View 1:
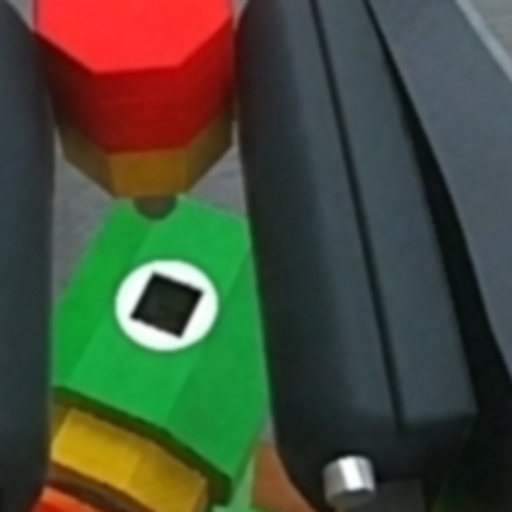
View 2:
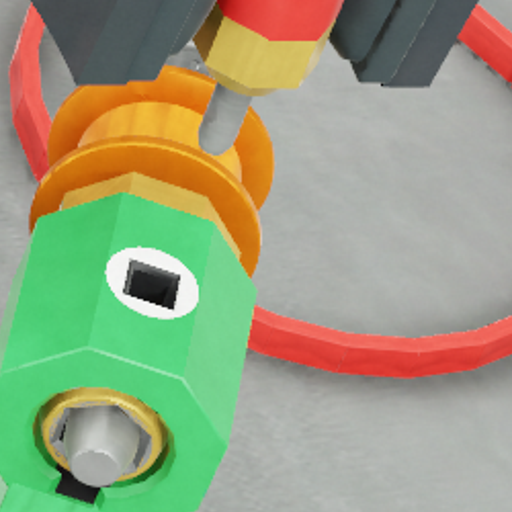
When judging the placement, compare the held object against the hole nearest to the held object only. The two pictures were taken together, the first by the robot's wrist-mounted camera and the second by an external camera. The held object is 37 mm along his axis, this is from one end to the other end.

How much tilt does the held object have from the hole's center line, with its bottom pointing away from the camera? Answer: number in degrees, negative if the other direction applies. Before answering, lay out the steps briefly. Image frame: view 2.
If it were straight, the held object would be seen about 50° from end-on
It's seen about 54° from end-on
Its back end leans 54 - 50 = 4° away from the camera, so its bottom points toward the camera
Answer: -4
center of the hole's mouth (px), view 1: [166, 304]
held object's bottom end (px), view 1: [156, 207]
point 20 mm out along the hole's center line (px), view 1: [160, 224]
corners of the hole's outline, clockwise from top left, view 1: [154, 274], [200, 292], [179, 334], [132, 316]
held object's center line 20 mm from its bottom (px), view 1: [144, 106]
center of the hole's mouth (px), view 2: [152, 282]
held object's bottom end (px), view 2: [211, 148]
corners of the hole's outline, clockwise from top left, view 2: [132, 258], [179, 274], [171, 307], [125, 291]
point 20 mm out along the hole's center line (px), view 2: [199, 178]
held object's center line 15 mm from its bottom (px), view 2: [247, 60]
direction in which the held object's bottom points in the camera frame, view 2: [-0.27, 0.71, 0.65]
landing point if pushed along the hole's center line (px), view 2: [152, 278]
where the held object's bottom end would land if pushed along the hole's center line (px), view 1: [164, 309]
